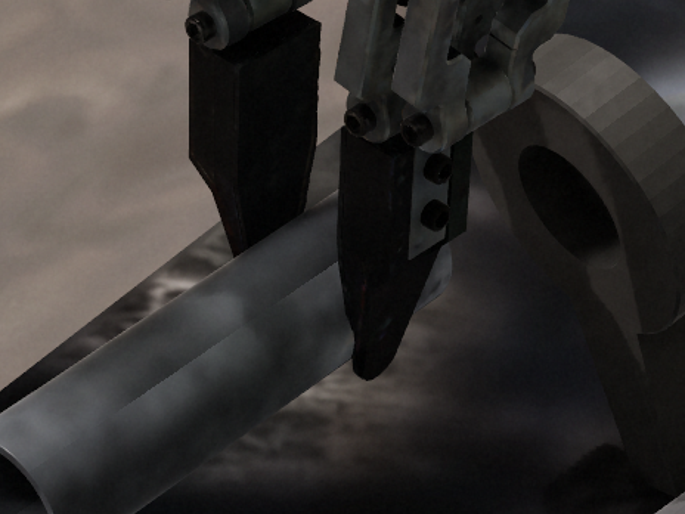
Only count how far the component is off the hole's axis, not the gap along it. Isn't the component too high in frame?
Yes

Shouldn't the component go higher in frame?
No

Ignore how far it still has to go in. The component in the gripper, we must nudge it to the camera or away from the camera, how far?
To the camera, 4 mm.

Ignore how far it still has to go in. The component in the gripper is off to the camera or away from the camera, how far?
Away from the camera, 4 mm.

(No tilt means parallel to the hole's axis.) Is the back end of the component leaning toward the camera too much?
Yes

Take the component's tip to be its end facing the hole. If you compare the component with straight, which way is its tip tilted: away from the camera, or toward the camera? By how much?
Away from the camera, 14.1 degrees
